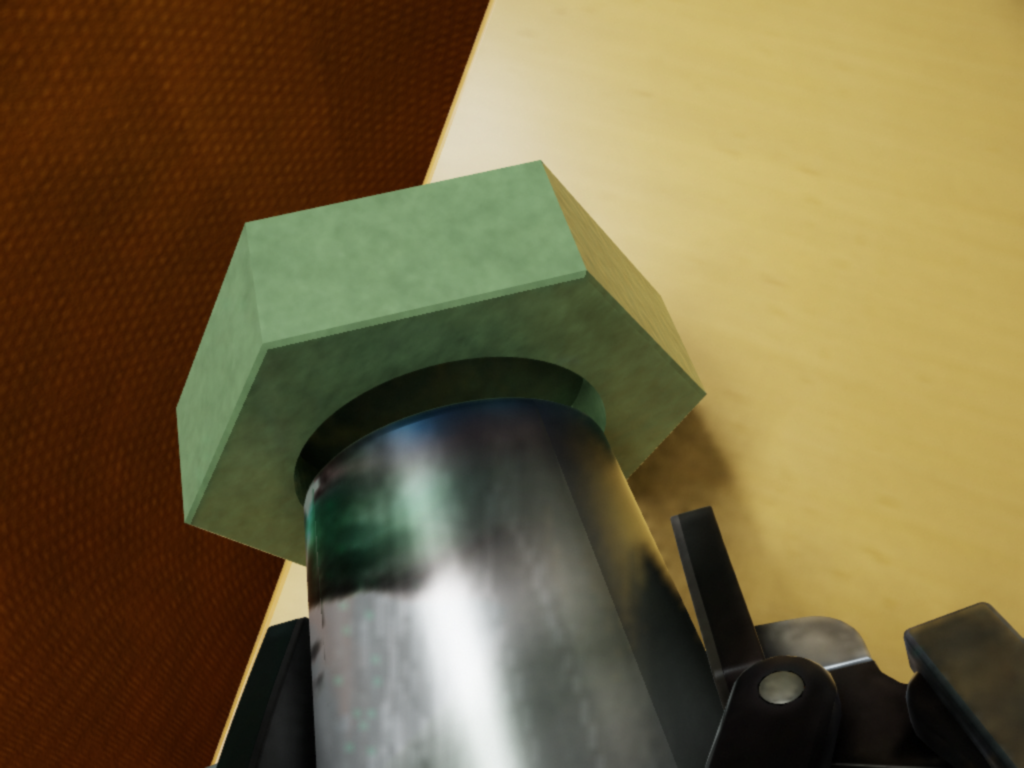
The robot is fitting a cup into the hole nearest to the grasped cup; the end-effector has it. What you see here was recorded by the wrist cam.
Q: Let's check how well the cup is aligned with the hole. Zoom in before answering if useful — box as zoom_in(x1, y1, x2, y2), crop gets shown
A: zoom_in(190, 178, 780, 768)
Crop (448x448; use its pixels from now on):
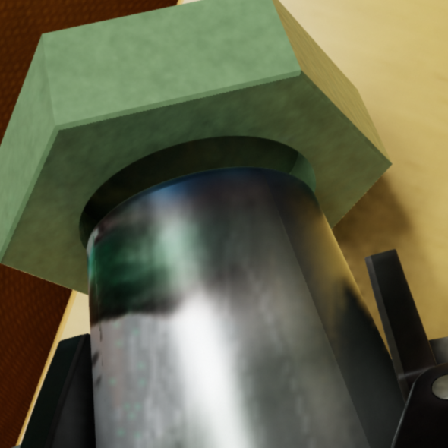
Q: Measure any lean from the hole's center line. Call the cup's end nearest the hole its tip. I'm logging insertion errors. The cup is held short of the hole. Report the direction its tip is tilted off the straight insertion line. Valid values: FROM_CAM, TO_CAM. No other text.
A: TO_CAM
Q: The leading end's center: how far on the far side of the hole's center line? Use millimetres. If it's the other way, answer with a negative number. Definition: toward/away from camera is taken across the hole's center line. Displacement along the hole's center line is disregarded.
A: 0
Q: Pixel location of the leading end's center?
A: [201, 223]
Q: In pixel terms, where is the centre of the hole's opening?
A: [200, 213]
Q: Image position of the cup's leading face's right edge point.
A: [311, 195]
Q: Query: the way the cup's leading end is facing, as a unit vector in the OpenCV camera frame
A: [-0.25, -0.84, 0.49]
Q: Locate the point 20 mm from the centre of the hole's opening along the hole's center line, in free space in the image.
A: [221, 289]
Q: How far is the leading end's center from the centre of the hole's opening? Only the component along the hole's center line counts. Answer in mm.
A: 3 mm
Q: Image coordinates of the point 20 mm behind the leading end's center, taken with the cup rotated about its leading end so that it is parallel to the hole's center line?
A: [222, 300]
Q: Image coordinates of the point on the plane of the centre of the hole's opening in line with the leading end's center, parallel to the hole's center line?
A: [199, 213]
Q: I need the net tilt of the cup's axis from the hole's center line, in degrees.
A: 6
